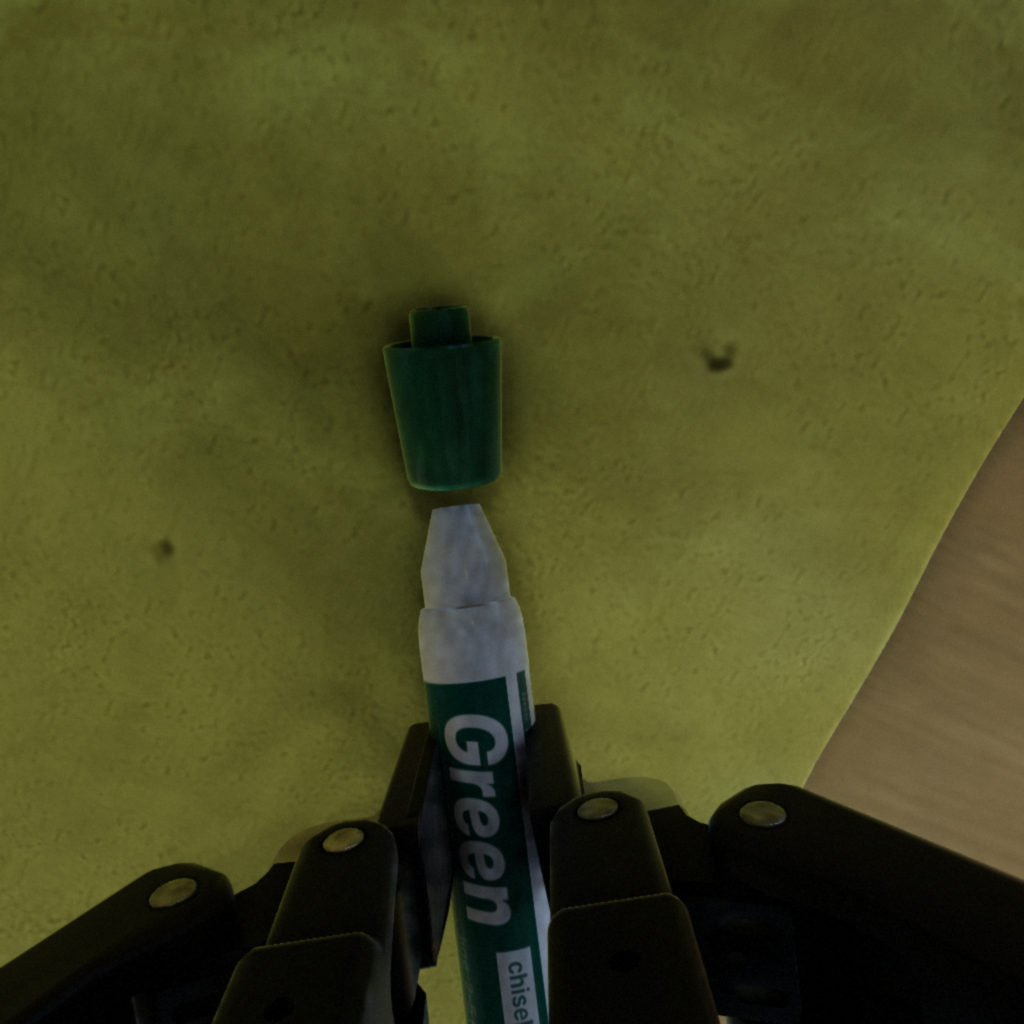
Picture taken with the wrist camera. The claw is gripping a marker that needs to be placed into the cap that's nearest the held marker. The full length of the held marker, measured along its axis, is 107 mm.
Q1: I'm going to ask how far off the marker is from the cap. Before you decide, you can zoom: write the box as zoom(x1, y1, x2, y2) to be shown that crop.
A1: zoom(290, 380, 690, 780)
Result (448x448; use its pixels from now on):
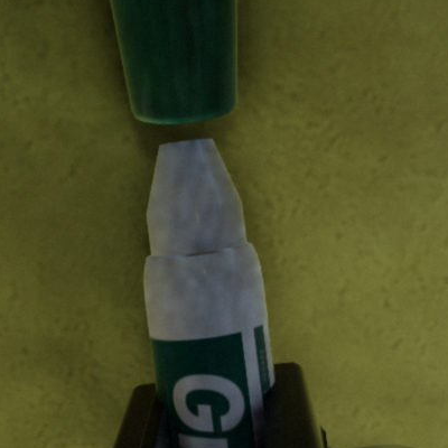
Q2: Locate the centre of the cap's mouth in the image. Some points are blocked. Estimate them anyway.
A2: (185, 109)
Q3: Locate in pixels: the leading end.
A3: (186, 141)
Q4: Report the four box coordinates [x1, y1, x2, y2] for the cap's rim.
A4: [137, 96, 233, 123]
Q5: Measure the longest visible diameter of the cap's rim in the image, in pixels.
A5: 96 px
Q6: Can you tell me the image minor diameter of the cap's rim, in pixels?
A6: 25 px
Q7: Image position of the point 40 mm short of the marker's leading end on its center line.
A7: (218, 407)
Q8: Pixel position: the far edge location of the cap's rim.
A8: (183, 97)
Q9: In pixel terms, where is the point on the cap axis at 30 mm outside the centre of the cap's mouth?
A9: (202, 286)
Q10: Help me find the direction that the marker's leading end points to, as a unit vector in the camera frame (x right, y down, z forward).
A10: [-0.12, -0.99, 0.03]
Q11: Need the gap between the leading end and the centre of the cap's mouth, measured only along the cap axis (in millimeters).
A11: 4 mm
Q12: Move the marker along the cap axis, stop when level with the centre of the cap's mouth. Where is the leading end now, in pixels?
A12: (183, 114)
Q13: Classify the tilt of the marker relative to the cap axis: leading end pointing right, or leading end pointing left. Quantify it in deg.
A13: left, 1°
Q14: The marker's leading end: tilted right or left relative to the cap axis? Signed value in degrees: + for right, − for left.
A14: -1
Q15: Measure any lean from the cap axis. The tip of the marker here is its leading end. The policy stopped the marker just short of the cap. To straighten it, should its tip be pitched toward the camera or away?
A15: Its tip should be pitched toward the camera.
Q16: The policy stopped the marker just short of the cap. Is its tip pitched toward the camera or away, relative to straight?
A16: Its tip is pitched away from the camera.
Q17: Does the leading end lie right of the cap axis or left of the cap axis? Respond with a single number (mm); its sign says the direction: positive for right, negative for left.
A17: 0
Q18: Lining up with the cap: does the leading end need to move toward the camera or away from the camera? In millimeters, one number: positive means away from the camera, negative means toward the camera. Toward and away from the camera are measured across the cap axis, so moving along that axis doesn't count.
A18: 3
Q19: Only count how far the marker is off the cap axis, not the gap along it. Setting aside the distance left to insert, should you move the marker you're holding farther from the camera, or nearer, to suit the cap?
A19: Farther
